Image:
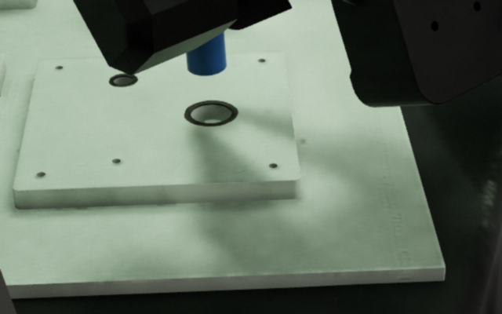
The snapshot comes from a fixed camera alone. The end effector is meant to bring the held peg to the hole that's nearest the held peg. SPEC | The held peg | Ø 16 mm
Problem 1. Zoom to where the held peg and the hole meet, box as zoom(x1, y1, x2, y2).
zoom(120, 30, 270, 180)
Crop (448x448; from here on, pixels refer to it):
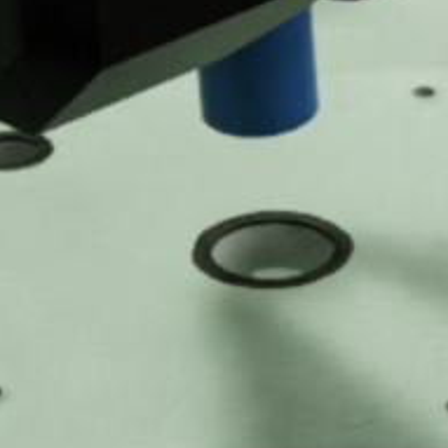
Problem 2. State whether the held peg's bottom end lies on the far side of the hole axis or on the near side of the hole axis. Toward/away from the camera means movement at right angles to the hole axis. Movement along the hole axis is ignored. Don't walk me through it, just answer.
Near side
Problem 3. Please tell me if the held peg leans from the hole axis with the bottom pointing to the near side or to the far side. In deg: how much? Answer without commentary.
Near side, 1°
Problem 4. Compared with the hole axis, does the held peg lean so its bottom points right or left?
Right
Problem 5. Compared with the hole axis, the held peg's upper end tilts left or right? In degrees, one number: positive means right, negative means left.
-2
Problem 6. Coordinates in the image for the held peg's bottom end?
(260, 112)
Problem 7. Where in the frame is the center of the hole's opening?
(272, 248)
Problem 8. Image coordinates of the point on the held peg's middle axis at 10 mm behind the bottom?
(254, 46)
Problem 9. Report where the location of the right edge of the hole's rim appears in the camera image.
(335, 246)
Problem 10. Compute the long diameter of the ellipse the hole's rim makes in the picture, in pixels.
123 px
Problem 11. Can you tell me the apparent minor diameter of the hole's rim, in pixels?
60 px
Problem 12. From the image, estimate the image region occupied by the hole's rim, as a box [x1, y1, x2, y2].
[211, 219, 334, 278]
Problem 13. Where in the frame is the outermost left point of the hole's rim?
(210, 251)
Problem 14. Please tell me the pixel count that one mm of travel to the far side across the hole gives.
3.5
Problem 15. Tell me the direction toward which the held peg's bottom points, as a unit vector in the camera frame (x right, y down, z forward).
[0.06, 0.86, 0.50]
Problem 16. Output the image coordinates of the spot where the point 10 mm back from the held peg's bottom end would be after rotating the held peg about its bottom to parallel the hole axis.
(257, 46)
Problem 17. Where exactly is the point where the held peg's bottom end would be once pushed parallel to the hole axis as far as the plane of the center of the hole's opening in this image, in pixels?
(266, 264)
